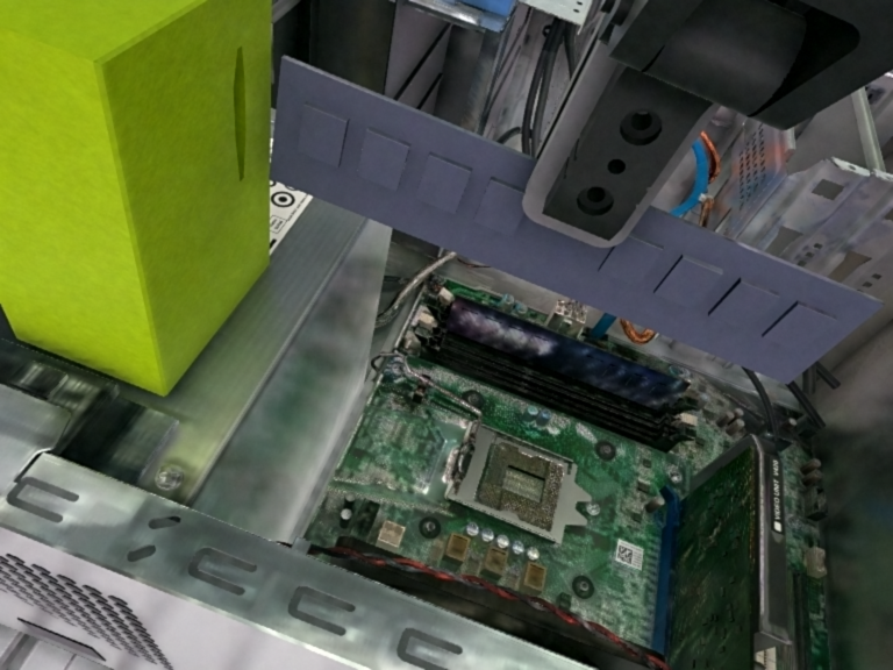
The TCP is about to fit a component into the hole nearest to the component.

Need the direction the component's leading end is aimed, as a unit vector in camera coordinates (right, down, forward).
[-0.93, -0.36, -0.06]
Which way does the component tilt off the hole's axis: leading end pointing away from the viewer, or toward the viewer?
Toward
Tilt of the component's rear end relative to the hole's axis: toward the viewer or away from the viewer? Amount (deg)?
Away, 5 degrees
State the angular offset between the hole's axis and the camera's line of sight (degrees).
65 degrees
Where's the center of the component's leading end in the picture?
(275,121)
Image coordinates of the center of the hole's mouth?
(240,119)
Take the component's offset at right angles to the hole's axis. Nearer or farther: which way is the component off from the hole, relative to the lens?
Farther
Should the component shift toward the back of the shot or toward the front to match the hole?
Toward the front
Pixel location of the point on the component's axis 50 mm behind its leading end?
(493,210)
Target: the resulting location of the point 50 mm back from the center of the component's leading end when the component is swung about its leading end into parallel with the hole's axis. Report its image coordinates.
(496,204)
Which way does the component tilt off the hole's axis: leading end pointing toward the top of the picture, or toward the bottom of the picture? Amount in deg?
Up, 2 degrees
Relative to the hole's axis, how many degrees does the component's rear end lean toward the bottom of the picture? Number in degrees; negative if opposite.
2
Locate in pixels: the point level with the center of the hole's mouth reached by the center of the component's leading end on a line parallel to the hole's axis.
(251,112)
